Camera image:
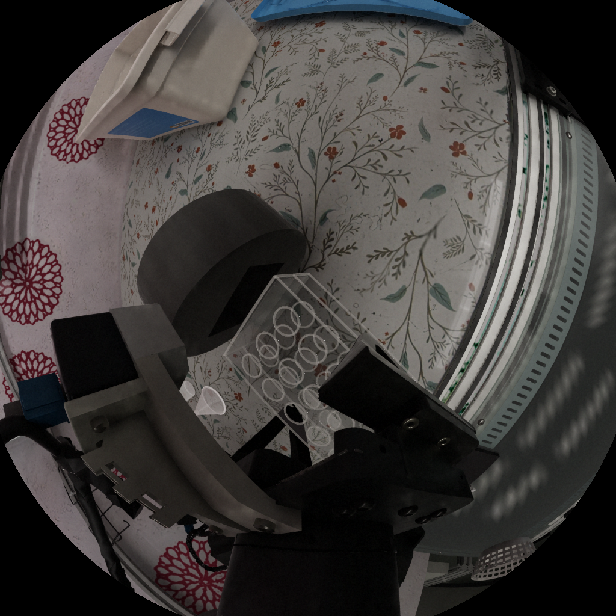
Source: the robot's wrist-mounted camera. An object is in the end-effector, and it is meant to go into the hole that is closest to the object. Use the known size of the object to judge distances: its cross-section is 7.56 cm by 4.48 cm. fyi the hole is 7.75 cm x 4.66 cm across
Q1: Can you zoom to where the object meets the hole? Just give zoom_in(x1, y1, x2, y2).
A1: zoom_in(130, 170, 380, 420)
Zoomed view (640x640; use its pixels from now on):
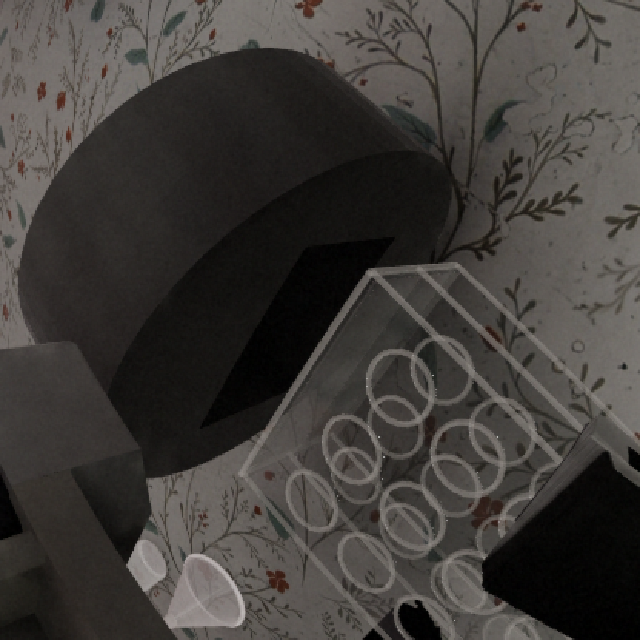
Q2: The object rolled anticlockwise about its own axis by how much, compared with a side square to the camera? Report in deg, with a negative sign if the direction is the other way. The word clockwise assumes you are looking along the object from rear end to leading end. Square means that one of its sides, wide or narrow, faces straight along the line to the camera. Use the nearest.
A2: 35
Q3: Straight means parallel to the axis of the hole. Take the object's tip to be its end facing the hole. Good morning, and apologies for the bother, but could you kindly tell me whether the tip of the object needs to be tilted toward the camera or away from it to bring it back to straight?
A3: Toward
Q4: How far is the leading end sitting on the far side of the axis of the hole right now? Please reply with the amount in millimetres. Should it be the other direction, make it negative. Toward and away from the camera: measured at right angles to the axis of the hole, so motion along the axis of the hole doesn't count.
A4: -19.1
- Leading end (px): (344, 368)
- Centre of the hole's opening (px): (293, 333)
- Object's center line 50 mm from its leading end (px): (468, 501)
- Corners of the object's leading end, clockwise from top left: (367, 267), (457, 261), (330, 432), (236, 474)
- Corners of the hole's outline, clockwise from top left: (306, 246), (396, 237), (286, 391), (198, 429)
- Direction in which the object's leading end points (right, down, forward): [-0.69, -0.69, 0.22]
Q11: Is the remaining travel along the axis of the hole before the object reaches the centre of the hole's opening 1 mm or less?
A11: No
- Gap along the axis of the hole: 24.7 mm
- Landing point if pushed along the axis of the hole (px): (288, 307)
